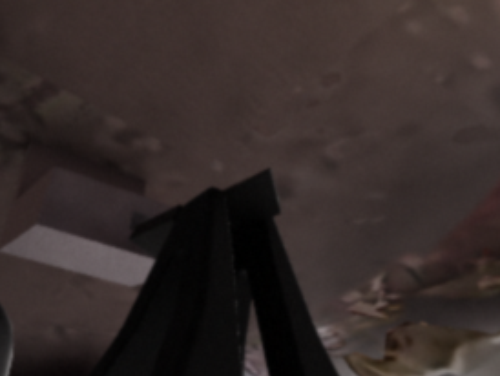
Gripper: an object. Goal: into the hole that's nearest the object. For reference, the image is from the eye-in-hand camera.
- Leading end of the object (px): (149, 245)
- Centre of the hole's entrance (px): (152, 226)
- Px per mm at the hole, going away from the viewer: 2.8
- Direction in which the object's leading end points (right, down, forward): [-0.55, 0.36, 0.76]
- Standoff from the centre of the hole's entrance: 6 mm
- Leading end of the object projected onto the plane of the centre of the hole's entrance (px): (140, 249)
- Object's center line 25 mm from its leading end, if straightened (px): (189, 230)
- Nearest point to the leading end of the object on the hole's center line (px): (161, 222)

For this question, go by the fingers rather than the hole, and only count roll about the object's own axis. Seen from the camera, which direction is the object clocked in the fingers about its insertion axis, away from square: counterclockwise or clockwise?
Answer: clockwise

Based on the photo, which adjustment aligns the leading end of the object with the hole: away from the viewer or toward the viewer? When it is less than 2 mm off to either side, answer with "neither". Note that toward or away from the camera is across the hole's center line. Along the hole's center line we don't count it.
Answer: Away

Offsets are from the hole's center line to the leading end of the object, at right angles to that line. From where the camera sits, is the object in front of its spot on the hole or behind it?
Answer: in front

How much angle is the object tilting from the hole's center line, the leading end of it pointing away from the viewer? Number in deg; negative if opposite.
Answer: 0

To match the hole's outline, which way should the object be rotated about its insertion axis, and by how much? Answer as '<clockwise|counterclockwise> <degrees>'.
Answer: counterclockwise 17

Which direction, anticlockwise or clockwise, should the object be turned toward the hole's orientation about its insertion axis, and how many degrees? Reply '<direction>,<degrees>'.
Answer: anticlockwise,17
